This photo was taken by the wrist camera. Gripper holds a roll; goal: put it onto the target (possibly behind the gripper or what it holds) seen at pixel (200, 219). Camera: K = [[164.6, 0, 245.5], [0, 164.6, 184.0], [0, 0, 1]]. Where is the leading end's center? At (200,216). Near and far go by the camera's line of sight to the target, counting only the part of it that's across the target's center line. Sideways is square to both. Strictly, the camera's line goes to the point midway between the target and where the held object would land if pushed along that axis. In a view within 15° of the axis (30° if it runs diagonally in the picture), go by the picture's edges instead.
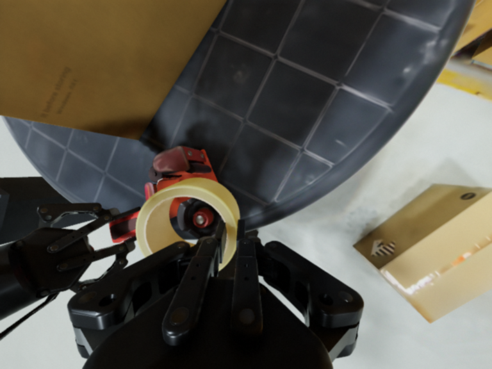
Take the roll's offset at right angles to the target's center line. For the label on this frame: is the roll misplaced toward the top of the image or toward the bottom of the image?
Top

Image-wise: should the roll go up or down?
Down

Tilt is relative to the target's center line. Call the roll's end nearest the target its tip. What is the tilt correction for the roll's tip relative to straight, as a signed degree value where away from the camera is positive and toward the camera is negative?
-6°

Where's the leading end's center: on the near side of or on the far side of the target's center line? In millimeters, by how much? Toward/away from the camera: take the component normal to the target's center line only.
Near side, 8.2 mm

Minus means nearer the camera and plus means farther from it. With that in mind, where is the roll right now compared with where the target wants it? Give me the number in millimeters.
-8.2 mm
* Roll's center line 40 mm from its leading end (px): (189,231)
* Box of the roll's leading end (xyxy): [160, 177, 239, 252]
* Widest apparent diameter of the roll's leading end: 80 px
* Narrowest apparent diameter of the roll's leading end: 74 px
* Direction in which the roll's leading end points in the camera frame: [-0.01, -0.19, 0.98]
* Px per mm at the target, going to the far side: 0.7
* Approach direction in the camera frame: [0.19, -0.08, 0.98]
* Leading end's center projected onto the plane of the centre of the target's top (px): (203,214)
